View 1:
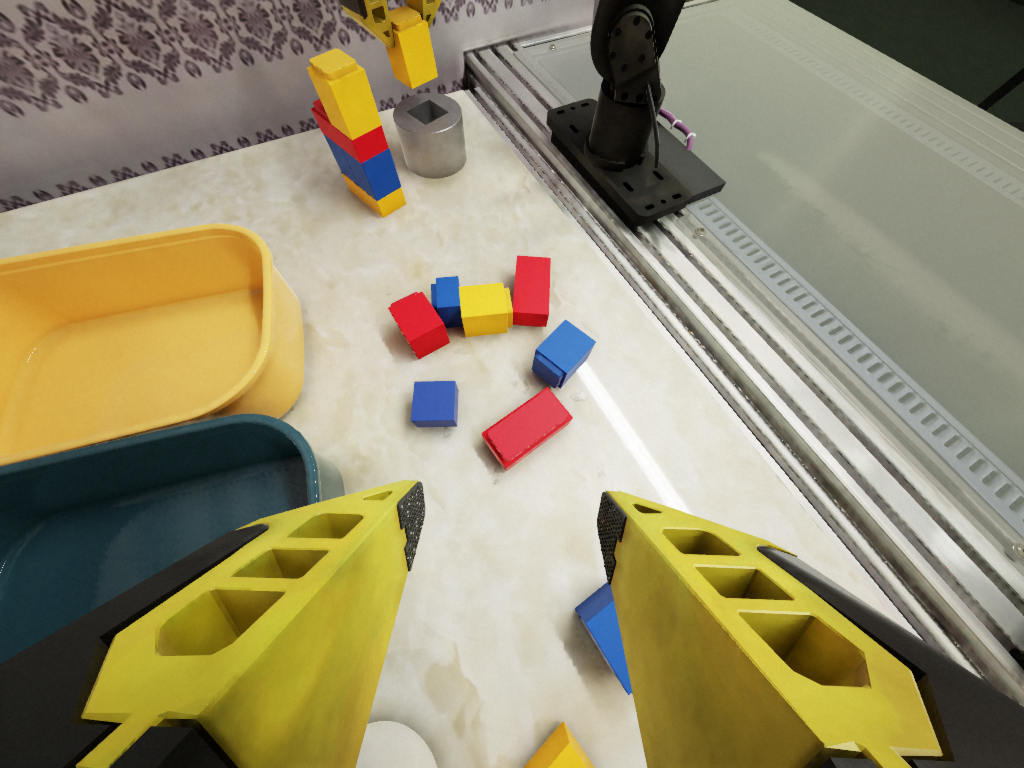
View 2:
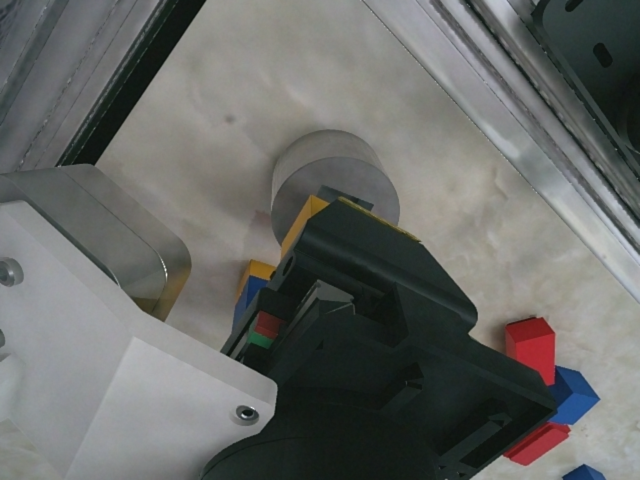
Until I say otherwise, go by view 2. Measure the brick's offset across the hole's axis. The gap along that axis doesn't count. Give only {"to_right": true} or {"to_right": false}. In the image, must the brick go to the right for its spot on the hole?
{"to_right": true}
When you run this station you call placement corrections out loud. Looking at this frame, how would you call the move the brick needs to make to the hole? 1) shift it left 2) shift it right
2
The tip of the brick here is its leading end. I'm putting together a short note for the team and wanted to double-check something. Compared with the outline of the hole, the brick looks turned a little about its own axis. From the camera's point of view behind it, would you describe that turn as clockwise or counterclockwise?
Clockwise
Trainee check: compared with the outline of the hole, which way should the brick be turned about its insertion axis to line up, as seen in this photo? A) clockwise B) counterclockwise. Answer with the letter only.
B
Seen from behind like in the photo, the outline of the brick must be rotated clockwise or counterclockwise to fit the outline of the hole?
counterclockwise
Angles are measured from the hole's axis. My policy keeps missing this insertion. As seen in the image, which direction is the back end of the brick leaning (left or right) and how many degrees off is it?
Left, 3.4 degrees
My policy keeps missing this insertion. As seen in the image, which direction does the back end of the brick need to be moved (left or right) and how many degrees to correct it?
Right, 3.4 degrees
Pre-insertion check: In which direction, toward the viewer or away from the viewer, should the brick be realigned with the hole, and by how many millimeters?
Away from the viewer, 7.7 mm
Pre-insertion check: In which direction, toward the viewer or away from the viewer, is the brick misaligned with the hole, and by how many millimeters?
Toward the viewer, 7.7 mm
